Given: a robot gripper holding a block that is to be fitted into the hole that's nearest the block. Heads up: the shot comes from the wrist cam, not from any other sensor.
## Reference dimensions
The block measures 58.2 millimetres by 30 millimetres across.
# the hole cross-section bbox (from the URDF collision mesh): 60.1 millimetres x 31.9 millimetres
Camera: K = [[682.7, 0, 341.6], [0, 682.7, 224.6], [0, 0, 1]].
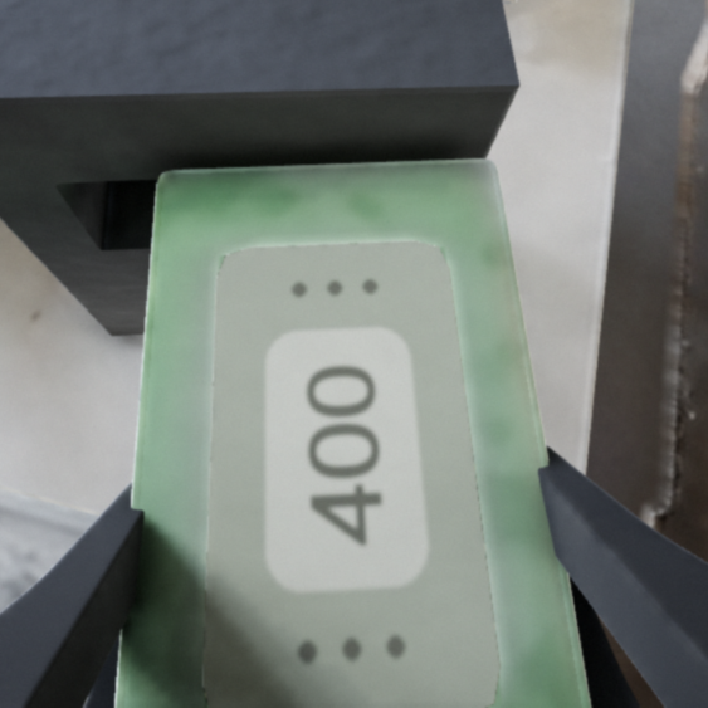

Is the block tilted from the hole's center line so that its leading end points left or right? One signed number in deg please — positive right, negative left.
1
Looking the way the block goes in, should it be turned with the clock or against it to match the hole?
With it
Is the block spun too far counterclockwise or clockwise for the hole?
Counterclockwise
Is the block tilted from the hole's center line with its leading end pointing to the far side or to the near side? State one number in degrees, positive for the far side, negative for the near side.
1
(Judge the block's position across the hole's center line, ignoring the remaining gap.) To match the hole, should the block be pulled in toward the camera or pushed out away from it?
Pushed out
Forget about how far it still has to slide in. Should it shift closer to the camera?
No
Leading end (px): x=328, y=201
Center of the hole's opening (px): x=227, y=214
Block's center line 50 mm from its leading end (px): x=341, y=482
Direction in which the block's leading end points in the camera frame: [-0.05, -0.90, 0.44]
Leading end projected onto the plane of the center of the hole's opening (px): x=327, y=181
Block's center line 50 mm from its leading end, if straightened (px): x=346, y=482
